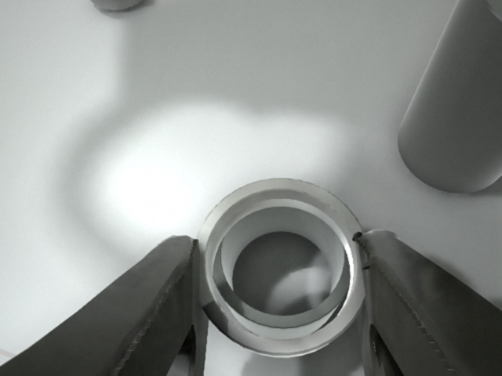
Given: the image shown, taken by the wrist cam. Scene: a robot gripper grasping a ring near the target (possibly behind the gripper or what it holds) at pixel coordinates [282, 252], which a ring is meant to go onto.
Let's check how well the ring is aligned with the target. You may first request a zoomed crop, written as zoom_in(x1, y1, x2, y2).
zoom_in(120, 66, 430, 376)
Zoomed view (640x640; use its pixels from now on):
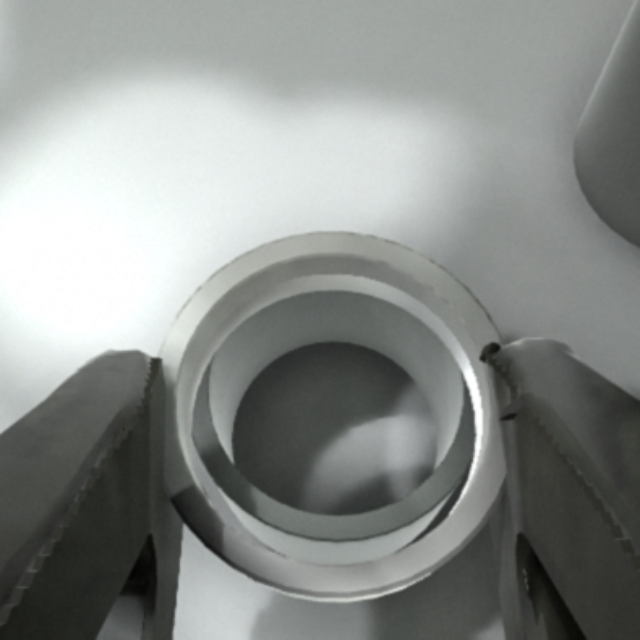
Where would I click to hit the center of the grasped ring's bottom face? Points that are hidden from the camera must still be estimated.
[332, 423]
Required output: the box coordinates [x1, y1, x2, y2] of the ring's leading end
[166, 268, 503, 600]
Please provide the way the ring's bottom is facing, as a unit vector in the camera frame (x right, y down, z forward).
[0.07, 0.37, 0.92]
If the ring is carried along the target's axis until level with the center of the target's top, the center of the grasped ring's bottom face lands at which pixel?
[332, 440]
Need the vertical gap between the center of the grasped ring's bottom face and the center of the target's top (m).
0.0062
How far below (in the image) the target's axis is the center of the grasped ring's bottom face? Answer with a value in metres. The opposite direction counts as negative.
0.0048
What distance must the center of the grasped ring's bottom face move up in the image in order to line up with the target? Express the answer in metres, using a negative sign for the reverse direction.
0.0048
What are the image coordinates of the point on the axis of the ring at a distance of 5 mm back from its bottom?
[331, 409]
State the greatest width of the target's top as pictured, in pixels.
306
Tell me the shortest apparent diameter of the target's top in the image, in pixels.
293
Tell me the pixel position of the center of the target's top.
[334, 384]
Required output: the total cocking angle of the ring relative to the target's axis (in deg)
1.4
